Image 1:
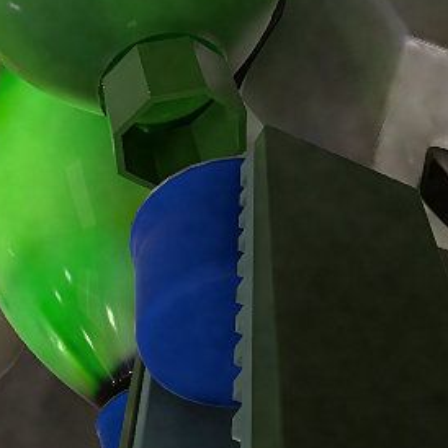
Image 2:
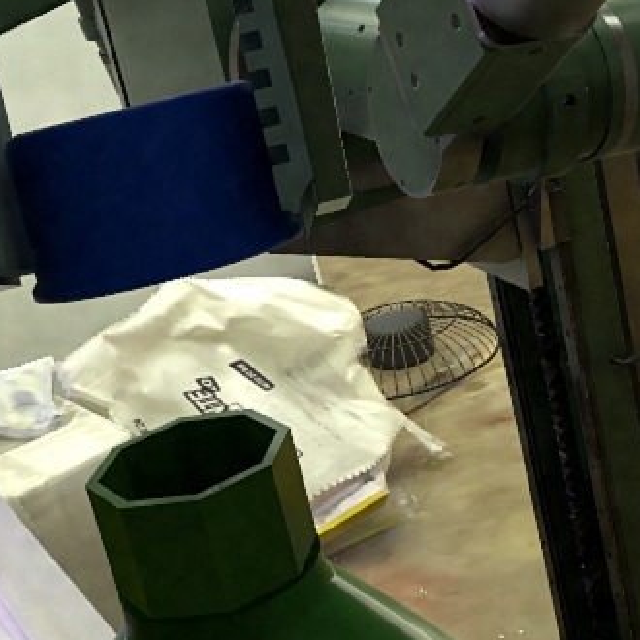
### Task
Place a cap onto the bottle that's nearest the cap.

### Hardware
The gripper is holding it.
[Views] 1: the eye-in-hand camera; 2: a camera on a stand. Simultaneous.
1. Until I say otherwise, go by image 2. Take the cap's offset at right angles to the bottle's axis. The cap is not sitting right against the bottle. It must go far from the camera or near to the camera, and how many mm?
Far from the camera, by 2.0 mm.
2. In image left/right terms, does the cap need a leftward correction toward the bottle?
Yes
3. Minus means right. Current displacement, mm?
-3.9 mm
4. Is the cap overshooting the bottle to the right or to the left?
right
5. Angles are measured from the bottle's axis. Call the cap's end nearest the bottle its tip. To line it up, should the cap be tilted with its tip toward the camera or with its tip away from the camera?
Tilt it 10° with its tip away from the camera.
